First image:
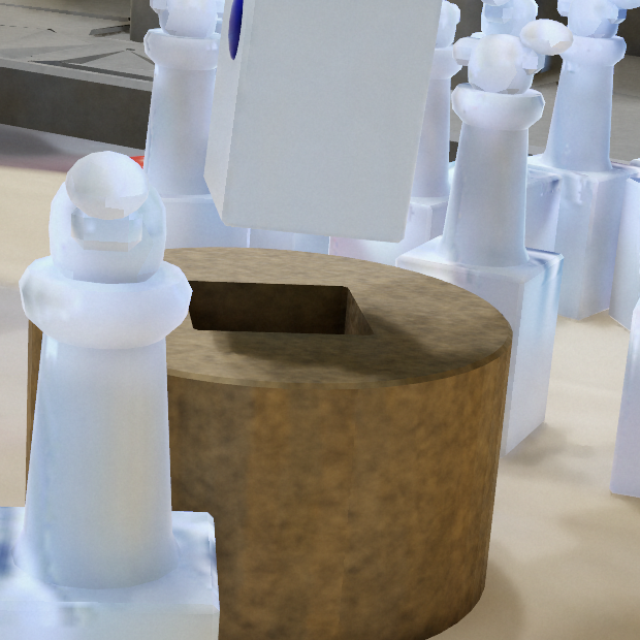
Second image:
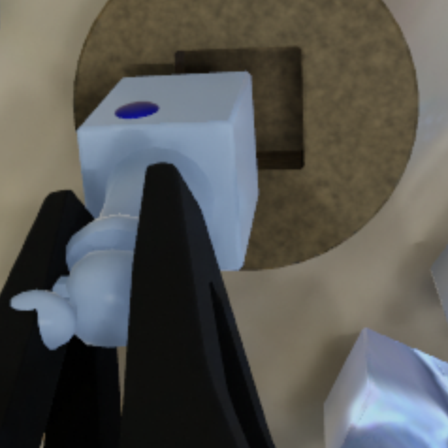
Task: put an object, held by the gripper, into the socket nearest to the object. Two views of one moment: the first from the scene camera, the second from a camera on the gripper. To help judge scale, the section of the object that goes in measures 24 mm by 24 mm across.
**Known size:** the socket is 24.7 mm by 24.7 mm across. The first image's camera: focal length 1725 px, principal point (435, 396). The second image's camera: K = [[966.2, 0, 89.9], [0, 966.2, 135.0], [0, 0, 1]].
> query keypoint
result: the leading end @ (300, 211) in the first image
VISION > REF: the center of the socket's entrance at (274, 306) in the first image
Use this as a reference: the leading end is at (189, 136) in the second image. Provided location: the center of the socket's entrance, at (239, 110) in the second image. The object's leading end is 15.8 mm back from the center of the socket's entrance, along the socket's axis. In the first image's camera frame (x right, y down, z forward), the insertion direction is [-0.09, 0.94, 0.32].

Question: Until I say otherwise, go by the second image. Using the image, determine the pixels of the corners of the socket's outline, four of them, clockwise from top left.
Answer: (174, 50), (301, 45), (304, 169), (180, 171)
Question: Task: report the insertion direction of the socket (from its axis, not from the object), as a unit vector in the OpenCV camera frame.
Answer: [0.21, -0.23, 0.95]
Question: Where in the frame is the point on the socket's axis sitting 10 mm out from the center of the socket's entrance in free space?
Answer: (235, 121)
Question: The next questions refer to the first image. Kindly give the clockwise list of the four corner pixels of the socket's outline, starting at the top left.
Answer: (181, 280), (347, 286), (375, 335), (193, 330)
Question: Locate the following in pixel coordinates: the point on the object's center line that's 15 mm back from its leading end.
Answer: (315, 102)
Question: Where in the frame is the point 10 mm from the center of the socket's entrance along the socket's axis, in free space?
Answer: (279, 238)
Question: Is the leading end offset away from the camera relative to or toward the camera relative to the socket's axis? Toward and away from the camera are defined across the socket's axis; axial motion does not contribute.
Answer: Toward
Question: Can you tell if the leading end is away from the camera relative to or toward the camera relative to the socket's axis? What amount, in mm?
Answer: 7.8 mm toward
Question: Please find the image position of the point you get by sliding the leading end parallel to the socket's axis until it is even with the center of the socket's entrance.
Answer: (292, 323)
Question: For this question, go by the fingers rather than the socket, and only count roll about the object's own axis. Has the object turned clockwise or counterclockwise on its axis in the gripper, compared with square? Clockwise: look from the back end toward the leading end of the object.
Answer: Clockwise
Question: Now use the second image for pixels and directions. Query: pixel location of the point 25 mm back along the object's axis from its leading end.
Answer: (167, 182)
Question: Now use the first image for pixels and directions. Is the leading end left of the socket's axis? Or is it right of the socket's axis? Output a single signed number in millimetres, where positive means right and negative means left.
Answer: 2.6
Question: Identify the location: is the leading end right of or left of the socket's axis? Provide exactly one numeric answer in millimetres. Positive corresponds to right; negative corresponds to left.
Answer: 2.6
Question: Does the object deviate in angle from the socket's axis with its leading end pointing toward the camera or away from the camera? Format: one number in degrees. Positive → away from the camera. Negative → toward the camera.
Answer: 1
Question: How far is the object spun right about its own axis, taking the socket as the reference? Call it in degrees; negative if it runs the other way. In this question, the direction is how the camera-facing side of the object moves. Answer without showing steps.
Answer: 1
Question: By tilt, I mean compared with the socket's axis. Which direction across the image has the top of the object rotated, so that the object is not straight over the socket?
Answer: Right
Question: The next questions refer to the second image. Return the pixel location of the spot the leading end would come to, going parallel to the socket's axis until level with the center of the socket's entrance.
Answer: (198, 118)
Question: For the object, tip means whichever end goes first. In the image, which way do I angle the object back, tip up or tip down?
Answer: Tip down
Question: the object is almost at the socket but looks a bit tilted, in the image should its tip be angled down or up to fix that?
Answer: its tip should be angled down.
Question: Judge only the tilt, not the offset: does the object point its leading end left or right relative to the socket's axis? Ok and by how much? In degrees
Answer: 1° right
